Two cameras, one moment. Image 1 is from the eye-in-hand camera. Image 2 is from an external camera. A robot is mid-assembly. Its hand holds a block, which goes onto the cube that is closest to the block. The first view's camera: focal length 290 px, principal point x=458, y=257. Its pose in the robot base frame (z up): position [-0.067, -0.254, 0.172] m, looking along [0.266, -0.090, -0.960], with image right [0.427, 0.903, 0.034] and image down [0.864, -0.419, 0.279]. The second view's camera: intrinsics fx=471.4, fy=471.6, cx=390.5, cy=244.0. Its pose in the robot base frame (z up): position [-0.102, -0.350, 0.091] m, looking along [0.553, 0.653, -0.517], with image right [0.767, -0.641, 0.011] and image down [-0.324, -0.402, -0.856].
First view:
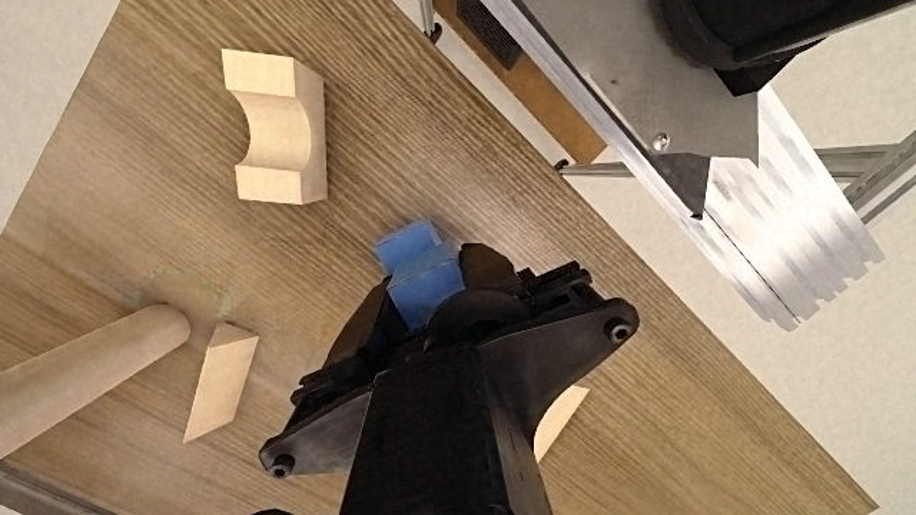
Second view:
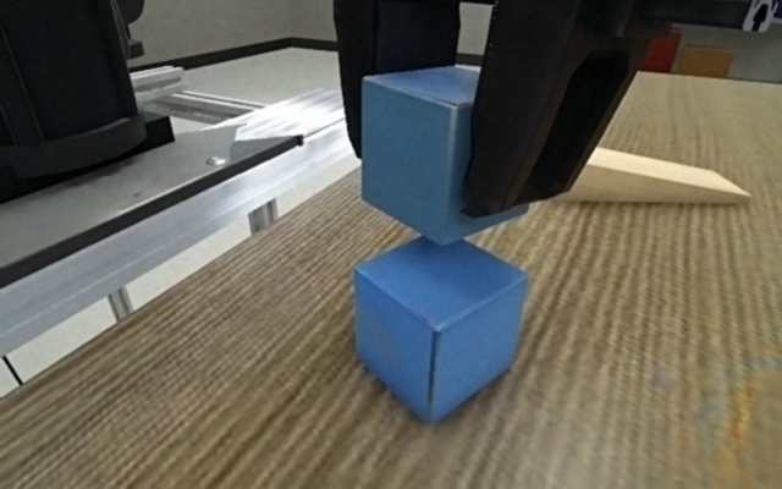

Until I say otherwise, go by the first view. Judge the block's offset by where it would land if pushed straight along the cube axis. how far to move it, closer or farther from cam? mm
closer, 1.7 mm
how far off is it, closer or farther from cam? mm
farther, 1.7 mm
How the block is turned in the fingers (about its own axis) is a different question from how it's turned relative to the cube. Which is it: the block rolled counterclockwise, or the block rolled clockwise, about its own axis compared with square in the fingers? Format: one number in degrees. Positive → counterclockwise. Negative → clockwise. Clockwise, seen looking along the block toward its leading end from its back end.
0
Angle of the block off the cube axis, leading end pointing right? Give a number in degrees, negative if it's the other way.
-1
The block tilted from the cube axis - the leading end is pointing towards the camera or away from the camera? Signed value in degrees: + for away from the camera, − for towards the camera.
-1
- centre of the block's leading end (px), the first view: x=438, y=277
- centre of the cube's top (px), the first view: x=412, y=261
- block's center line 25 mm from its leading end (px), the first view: x=436, y=300
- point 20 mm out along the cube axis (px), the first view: x=407, y=275
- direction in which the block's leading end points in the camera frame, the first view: [-0.04, -0.31, 0.95]
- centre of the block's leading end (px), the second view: x=443, y=206
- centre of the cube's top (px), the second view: x=439, y=269
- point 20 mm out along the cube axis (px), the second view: x=445, y=189
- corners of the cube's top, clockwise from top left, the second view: x=348, y=264, x=441, y=225, x=533, y=273, x=437, y=331
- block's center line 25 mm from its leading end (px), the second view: x=454, y=103
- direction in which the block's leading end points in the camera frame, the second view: [-0.04, 0.86, 0.50]
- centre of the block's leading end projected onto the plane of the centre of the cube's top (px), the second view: x=441, y=238
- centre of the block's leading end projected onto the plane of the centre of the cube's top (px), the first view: x=438, y=271
